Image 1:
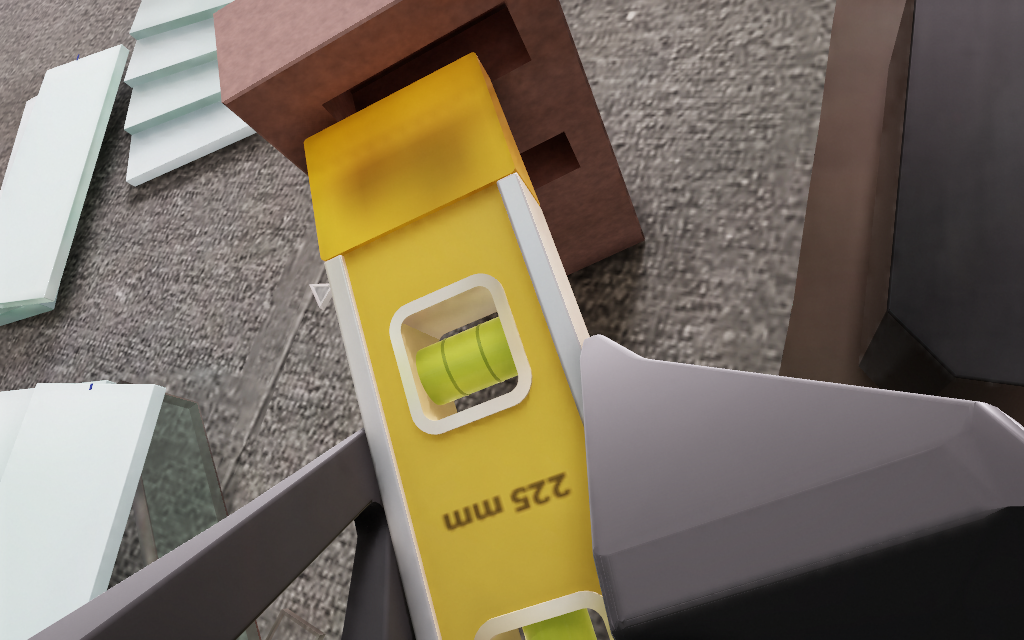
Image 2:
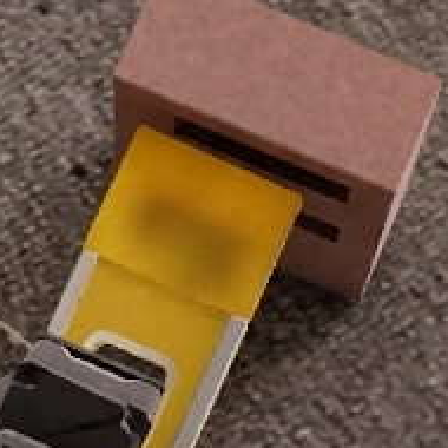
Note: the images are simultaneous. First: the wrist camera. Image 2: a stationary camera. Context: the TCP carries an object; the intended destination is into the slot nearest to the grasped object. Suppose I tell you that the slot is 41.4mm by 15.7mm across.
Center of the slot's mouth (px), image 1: (428, 82)
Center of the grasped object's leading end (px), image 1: (395, 107)
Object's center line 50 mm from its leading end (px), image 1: (465, 331)
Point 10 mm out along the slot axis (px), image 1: (439, 116)
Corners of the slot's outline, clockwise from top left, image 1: (321, 104), (504, 1), (531, 60), (365, 150)
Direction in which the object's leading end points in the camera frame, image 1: [-0.31, -0.90, 0.31]
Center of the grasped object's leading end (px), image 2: (222, 161)
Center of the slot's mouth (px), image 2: (261, 160)
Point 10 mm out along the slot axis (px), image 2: (244, 201)
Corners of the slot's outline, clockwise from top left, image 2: (175, 115), (351, 188), (346, 204), (174, 132)
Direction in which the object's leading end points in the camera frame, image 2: [0.40, -0.91, 0.08]
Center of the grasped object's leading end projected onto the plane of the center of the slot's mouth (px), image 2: (229, 144)
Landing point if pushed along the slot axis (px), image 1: (391, 92)
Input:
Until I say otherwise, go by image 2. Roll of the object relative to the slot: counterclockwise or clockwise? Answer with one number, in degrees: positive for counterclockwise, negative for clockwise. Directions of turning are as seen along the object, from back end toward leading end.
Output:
-1
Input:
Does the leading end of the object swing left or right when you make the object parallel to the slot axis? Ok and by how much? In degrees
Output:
Left, 1°
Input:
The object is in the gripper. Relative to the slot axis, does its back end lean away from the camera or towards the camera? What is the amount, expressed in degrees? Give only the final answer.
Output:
Away, 9°
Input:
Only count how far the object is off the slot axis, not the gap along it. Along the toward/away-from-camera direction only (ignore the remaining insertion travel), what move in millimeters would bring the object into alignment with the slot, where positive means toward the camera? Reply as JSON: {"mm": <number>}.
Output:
{"mm": -1.7}
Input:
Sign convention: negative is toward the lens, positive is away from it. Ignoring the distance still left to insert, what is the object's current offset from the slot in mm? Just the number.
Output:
-1.7
